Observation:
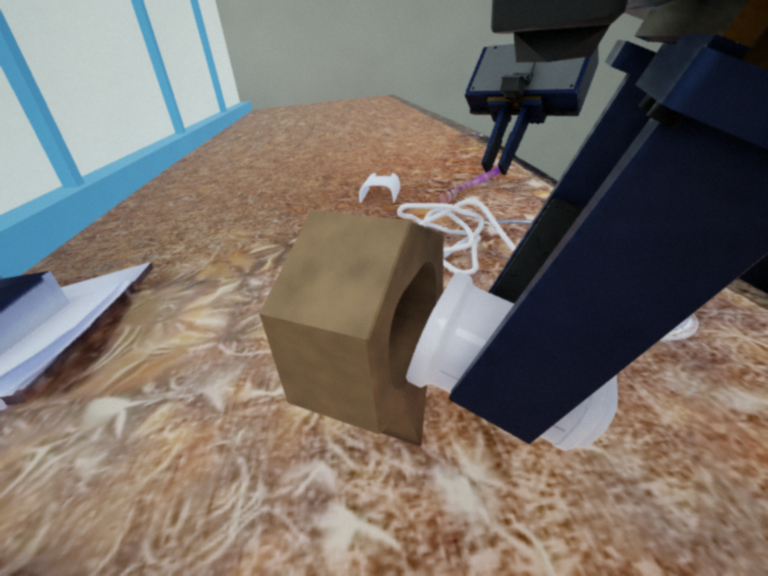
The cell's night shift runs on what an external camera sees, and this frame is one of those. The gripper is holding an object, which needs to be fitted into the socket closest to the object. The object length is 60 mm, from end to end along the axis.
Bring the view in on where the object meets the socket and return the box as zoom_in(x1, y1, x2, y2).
zoom_in(320, 176, 720, 576)
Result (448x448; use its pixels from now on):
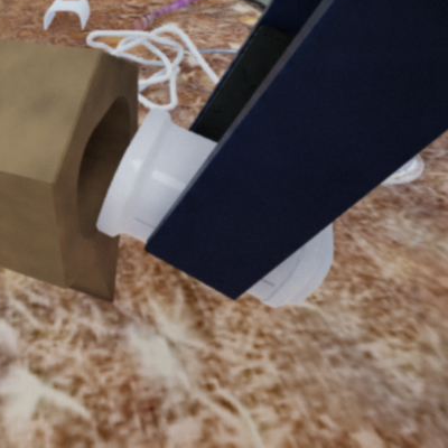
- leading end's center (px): (125, 165)
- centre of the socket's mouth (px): (107, 164)
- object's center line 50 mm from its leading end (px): (280, 236)
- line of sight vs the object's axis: 85°
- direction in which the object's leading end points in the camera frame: [-0.89, -0.40, 0.23]
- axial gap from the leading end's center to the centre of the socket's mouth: 5.0 mm
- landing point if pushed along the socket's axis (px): (111, 162)
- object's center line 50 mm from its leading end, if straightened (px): (297, 201)

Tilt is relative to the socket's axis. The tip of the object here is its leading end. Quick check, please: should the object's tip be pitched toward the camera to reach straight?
No

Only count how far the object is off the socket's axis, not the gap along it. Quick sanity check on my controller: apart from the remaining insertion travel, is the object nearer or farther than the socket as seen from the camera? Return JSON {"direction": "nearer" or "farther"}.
{"direction": "farther"}
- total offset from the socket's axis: 3.8 mm
